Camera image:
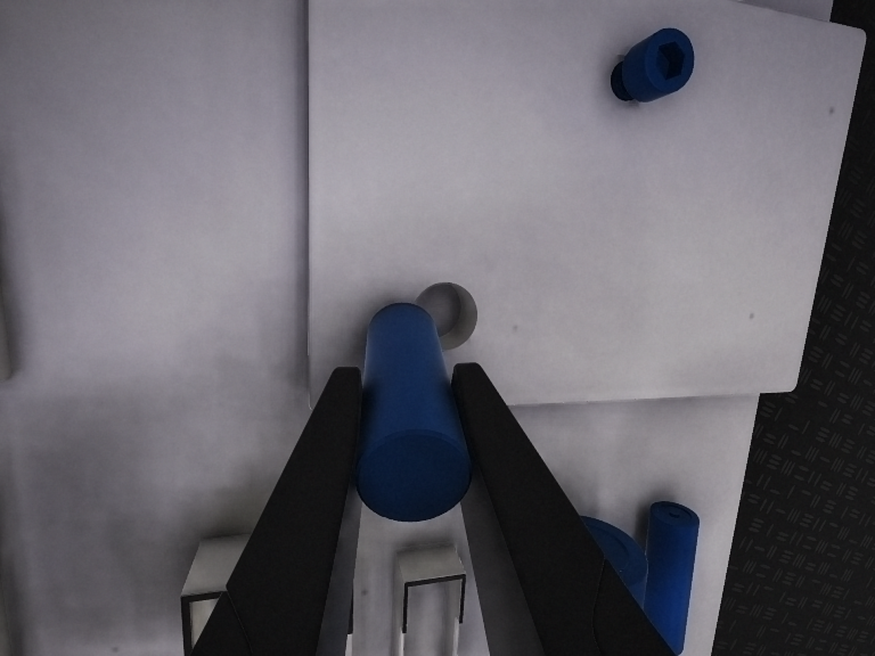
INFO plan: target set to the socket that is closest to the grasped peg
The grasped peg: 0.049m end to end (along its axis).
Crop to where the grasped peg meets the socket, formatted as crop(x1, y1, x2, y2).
crop(240, 270, 540, 570)
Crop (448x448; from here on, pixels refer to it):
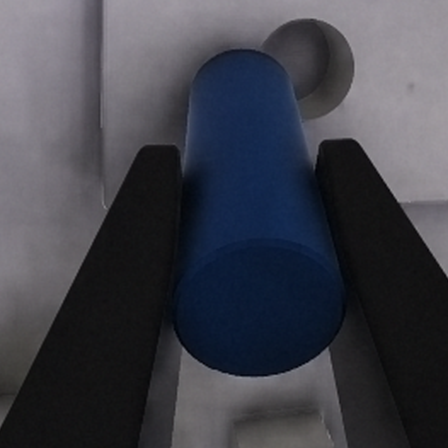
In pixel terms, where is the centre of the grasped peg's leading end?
(241, 95)
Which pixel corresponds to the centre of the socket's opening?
(305, 70)
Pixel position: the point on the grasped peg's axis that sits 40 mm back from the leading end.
(255, 254)
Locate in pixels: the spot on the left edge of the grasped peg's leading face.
(190, 95)
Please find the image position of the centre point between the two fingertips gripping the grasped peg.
(237, 164)
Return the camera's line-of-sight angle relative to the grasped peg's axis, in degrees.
24 deg
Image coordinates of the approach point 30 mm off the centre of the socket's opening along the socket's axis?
(371, 111)
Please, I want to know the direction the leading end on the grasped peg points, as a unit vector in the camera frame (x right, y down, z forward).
[-0.10, -0.39, 0.91]
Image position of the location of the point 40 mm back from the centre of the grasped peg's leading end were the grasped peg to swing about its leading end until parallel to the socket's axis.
(313, 177)
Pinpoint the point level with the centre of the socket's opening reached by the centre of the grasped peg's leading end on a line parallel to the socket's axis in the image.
(238, 91)
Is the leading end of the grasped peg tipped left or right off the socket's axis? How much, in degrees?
Right, 8 deg
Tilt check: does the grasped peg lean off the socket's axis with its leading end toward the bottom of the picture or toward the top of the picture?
Up
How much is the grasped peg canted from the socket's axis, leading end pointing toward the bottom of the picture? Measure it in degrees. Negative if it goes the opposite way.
-12
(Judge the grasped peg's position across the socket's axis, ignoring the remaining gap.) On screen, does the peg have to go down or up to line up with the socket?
Up
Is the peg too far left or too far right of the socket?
left
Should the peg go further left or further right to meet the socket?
right
